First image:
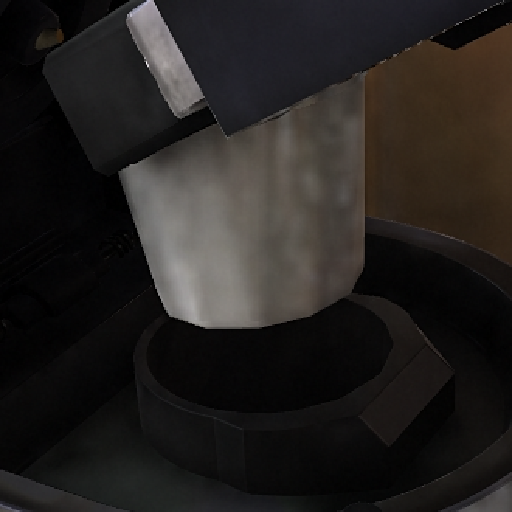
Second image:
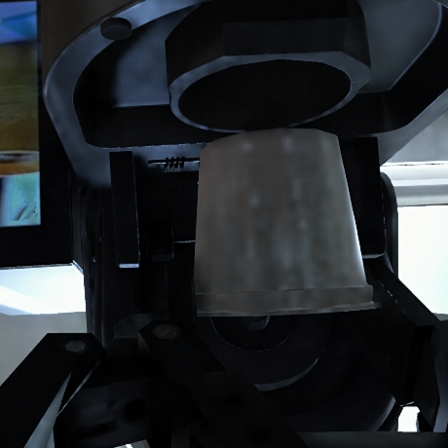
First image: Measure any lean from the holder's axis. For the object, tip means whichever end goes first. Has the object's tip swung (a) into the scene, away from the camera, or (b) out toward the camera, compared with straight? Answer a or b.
b
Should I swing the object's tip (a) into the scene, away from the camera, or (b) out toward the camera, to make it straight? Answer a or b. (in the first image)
a
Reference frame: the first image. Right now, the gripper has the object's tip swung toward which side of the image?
Right
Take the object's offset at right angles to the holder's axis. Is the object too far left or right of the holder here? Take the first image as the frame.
left
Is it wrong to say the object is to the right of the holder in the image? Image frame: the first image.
Yes
